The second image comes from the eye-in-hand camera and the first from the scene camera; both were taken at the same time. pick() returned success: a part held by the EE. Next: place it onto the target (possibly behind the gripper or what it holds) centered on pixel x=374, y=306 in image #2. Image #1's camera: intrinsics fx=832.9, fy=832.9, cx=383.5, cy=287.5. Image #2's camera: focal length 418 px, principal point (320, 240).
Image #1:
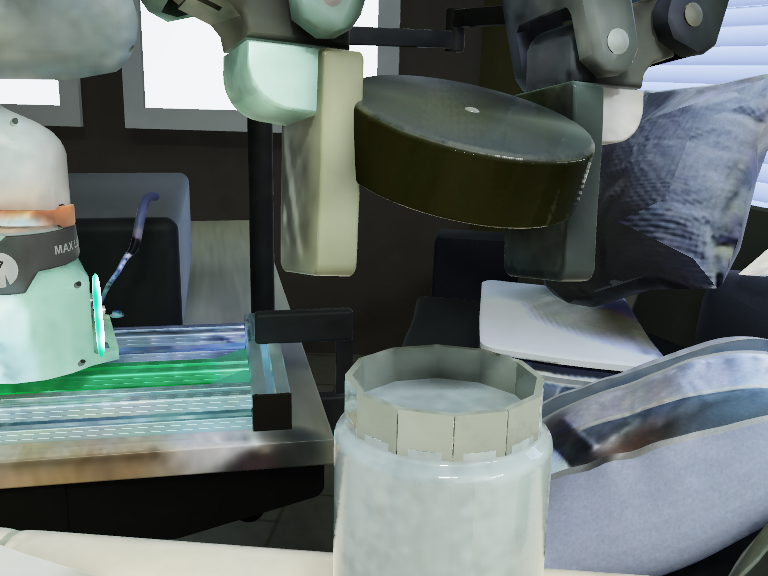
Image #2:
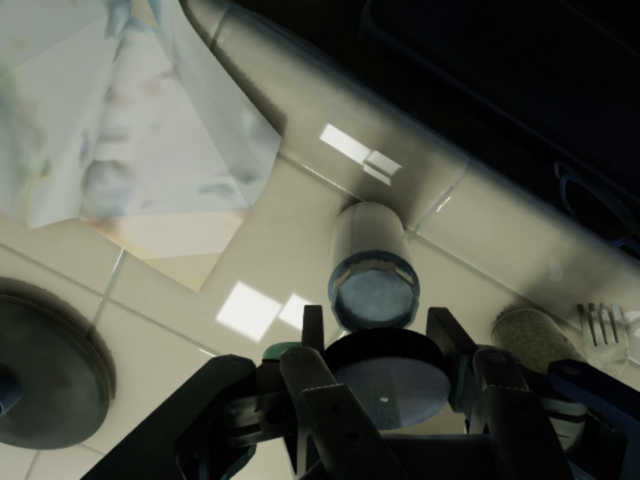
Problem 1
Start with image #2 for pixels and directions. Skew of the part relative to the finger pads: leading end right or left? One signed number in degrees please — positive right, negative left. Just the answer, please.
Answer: 0.2
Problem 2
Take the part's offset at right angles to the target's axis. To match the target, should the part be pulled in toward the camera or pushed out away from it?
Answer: Pulled in
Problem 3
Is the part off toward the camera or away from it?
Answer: away
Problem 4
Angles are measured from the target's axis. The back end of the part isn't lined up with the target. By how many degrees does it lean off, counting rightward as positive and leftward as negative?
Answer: +1.7°
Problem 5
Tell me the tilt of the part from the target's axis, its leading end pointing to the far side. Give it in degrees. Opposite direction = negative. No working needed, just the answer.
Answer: -15.6
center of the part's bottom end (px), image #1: (455, 177)
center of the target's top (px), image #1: (445, 376)
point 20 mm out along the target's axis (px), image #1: (449, 275)
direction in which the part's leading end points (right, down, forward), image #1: [-0.19, 0.87, 0.45]
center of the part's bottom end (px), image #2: (380, 366)
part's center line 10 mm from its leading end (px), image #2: (383, 392)
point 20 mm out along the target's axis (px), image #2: (377, 333)
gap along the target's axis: 38.5 mm
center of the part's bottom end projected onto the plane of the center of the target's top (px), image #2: (374, 307)
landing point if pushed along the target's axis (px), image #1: (447, 377)
